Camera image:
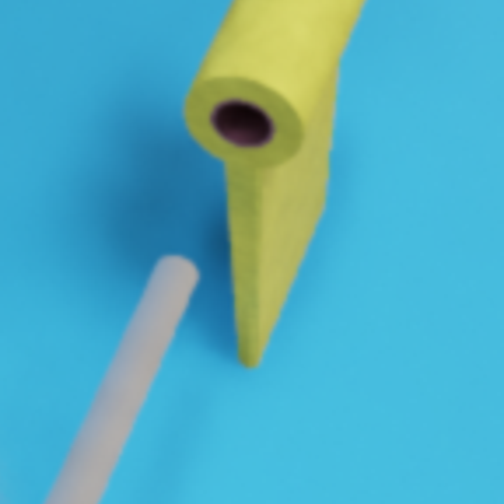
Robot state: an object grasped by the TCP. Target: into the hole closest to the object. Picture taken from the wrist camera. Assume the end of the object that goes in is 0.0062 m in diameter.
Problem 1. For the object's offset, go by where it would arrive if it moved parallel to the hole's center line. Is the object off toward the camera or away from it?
away

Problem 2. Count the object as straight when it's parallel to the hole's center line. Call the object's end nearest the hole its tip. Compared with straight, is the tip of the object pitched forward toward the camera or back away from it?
The tip is pitched back away from the camera.
